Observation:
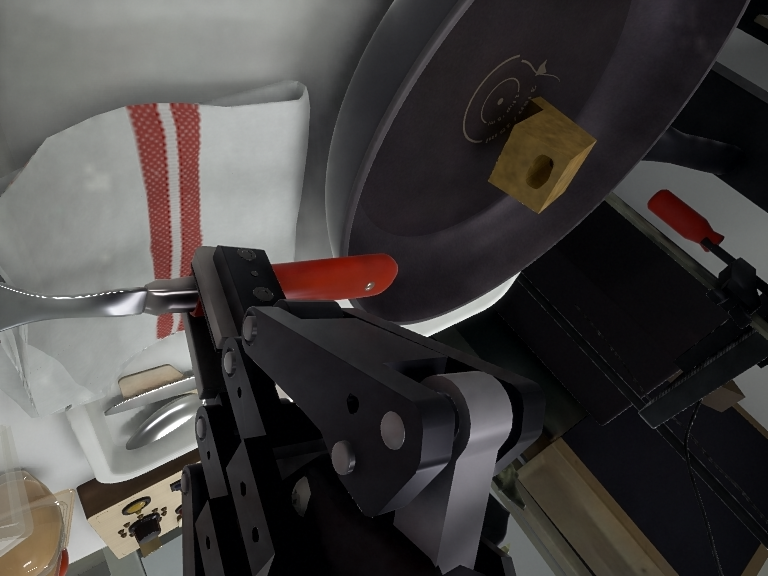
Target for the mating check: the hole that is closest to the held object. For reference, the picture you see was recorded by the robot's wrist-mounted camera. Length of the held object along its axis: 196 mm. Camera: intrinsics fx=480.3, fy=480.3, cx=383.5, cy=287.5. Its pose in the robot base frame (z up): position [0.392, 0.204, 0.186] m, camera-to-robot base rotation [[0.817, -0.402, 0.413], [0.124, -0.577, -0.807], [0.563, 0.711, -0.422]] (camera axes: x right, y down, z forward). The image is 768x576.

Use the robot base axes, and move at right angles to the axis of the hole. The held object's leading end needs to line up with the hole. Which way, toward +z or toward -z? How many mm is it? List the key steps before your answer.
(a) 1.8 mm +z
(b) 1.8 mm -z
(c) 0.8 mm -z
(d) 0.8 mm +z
Move to the right ≈ 1.3 mm, along [0.29, 0.30, 0.91]
Move toward the bottom of the picture ≈ 1.8 mm, along [-0.09, -0.94, 0.34]
z: 1.3 × 0.91 + 1.8 × 0.34 = 1.8 mm
Final answer: a
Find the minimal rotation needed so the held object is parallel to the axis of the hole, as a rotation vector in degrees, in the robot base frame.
[6, 14, 15]
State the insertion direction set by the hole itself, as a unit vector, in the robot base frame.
[0.95, -0.18, -0.25]
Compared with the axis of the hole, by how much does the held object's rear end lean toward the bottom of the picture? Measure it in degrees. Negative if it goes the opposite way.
-19
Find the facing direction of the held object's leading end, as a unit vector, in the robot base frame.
[0.90, -0.44, 0.01]
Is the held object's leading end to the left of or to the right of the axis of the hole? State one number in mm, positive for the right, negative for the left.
-1.3
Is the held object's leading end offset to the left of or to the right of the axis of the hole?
Left
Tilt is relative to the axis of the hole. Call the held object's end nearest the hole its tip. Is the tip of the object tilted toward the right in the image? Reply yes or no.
yes
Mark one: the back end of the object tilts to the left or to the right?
left
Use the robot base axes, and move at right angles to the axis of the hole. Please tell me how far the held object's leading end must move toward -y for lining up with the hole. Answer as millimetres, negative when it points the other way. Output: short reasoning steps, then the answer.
Move to the right ≈ 1.3 mm, along [0.29, 0.30, 0.91]
Move toward the bottom of the picture ≈ 1.8 mm, along [-0.09, -0.94, 0.34]
y: 1.3 × 0.3 + 1.8 × -0.94 = -1.3 mm
Final answer: 1.3
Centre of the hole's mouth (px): (539, 172)
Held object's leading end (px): (392, 273)
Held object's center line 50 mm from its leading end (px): (295, 284)
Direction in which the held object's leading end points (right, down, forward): [0.69, -0.10, 0.72]
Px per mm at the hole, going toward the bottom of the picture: 1.5
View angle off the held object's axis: 43°
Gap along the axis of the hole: 151.6 mm
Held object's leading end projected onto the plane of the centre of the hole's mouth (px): (538, 169)
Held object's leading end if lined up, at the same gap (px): (394, 277)
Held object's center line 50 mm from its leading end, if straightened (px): (307, 333)
